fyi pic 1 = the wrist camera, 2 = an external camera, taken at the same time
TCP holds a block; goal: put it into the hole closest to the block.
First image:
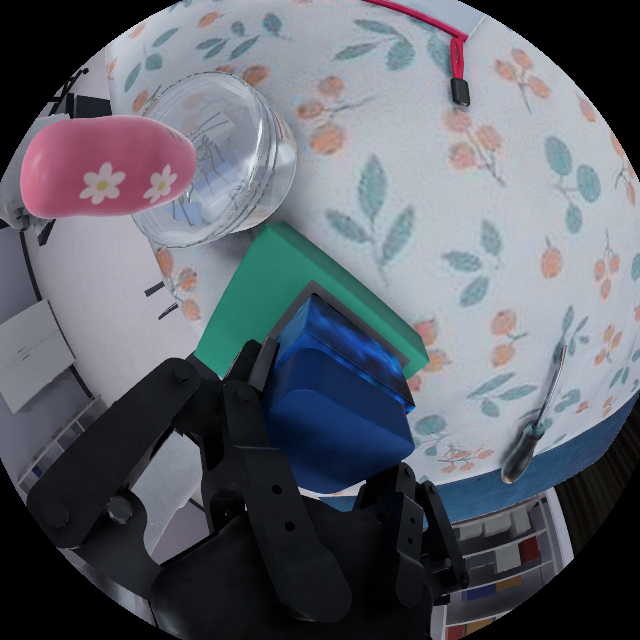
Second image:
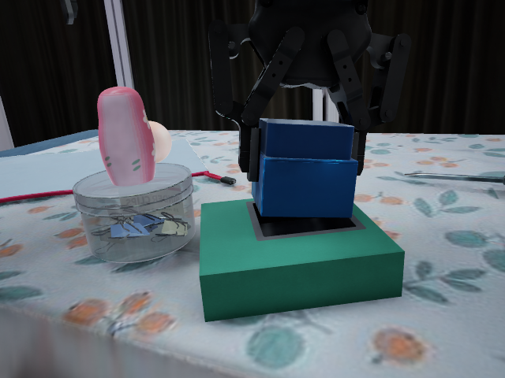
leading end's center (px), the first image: (322, 366)
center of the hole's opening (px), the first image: (323, 362)
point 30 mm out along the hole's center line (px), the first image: (313, 396)
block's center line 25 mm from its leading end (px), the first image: (321, 396)
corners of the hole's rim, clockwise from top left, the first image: (313, 291), (399, 361), (331, 413), (257, 361)
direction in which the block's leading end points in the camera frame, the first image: [0.04, -0.44, 0.90]
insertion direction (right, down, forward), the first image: [0.19, -0.42, 0.89]
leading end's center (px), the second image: (297, 204)
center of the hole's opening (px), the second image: (299, 213)
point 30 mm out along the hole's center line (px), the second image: (298, 175)
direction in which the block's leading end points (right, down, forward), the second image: [-0.05, 0.97, 0.23]
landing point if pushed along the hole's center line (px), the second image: (297, 212)
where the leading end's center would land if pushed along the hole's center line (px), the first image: (324, 359)

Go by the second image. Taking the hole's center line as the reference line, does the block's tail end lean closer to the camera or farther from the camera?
farther

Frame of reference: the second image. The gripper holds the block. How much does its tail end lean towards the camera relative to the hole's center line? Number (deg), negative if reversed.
-6

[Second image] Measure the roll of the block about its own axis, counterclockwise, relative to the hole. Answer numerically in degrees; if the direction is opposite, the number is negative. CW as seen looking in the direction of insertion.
-1

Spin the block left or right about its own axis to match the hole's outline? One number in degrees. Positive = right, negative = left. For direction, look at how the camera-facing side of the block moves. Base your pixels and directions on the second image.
1

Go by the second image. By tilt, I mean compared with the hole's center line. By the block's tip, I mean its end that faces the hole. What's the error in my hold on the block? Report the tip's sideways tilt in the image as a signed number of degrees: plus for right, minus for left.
-6°

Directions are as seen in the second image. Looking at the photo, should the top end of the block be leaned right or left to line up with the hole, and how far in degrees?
Left, 6°

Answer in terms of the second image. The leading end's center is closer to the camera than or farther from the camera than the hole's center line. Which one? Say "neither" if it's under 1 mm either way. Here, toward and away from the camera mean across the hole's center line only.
farther

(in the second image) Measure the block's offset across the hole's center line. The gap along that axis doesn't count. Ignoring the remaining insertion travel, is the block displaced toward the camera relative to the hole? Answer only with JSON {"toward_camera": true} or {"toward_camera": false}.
{"toward_camera": false}

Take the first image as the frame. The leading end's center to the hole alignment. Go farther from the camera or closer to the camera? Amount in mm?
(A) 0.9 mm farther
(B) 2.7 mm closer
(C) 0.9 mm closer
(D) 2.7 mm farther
D

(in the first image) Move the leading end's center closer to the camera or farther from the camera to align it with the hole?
farther
